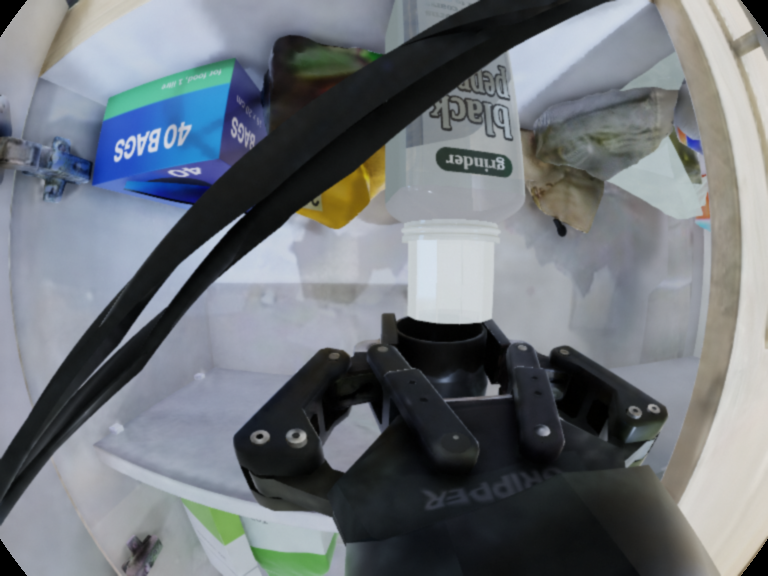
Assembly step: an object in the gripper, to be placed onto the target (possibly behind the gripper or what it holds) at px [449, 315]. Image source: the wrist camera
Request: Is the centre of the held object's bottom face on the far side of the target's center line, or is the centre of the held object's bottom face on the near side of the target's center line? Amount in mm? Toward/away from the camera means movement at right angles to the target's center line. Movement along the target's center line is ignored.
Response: Can't tell exactly from this view: probably between 2.0 mm to the near side and 10.0 mm to the far side. I'd look again from closer, or from another side.

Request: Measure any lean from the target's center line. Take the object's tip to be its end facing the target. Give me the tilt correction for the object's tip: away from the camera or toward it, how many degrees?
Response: Away from the camera, 6°

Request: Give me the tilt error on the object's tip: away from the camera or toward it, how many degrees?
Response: Toward the camera, 6°

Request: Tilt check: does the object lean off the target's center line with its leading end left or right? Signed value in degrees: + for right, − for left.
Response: 1
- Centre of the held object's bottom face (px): x=439, y=325
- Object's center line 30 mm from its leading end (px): x=436, y=379
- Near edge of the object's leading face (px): x=438, y=343
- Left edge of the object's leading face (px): x=392, y=323
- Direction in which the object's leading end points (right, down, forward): [-0.01, -0.98, -0.21]
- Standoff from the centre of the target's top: 5.5 mm
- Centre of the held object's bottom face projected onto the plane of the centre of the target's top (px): x=440, y=314
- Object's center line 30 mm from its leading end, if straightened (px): x=437, y=382
